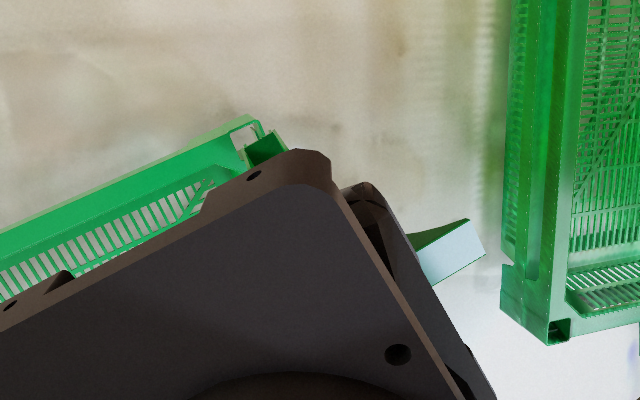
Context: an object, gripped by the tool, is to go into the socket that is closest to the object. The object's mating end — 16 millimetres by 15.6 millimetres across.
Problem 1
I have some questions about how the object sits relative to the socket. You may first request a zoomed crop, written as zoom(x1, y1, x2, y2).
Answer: zoom(210, 100, 310, 200)
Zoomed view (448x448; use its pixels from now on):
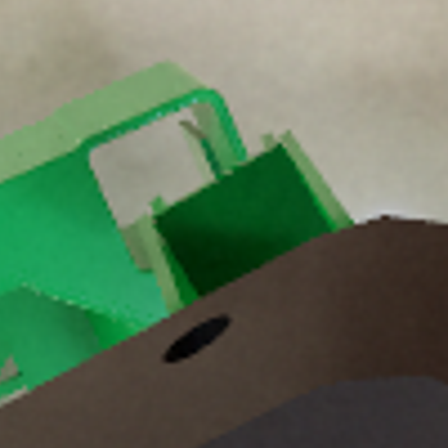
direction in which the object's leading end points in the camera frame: [-0.21, -0.31, 0.93]
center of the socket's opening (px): (175, 186)
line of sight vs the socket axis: 13.7°

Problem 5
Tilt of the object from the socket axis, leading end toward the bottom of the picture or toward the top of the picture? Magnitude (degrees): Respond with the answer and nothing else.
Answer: up, 2.2°
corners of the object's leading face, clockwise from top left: (148, 201), (270, 130), (337, 247), (219, 316)

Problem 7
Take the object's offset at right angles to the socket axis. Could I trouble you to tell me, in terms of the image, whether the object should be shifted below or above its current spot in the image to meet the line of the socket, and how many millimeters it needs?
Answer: Above, 1.6 mm

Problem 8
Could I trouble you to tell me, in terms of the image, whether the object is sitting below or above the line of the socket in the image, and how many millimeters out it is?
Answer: Below, 1.6 mm

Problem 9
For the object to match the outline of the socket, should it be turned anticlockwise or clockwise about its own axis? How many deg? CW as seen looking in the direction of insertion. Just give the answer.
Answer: clockwise, 7.2°

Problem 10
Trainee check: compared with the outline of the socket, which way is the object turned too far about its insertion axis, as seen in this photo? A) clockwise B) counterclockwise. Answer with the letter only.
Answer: B
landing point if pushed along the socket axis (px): (217, 198)
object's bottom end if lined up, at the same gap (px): (200, 212)
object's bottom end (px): (244, 224)
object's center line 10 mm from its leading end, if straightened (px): (262, 241)
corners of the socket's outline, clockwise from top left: (84, 152), (210, 96), (263, 220), (140, 276)
